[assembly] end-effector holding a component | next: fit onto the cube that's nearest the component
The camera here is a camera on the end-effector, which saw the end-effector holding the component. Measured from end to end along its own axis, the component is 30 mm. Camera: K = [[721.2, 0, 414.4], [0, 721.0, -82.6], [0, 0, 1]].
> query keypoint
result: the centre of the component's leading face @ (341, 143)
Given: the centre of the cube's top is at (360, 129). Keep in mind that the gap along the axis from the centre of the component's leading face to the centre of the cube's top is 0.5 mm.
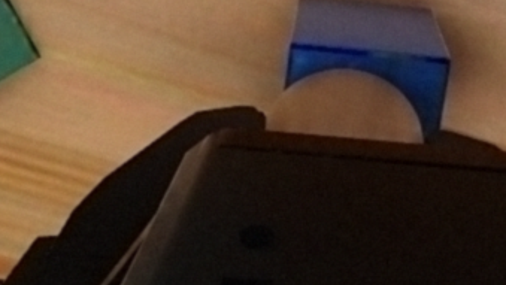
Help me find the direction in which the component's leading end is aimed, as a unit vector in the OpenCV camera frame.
[-0.08, -0.18, 0.98]

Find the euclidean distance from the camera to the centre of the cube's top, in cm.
13.6 cm

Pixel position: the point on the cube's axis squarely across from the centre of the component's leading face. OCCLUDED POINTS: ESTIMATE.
(360, 131)

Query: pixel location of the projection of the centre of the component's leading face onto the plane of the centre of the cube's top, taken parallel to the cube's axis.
(341, 142)

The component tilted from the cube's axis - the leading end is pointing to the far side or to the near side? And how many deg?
1° to the far side

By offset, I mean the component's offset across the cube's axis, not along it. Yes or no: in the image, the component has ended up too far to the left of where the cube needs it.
Yes

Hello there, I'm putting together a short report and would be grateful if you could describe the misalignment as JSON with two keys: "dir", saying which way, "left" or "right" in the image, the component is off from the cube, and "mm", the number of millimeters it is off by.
{"dir": "left", "mm": 3.4}

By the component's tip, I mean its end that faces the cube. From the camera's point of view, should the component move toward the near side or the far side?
Toward the near side.
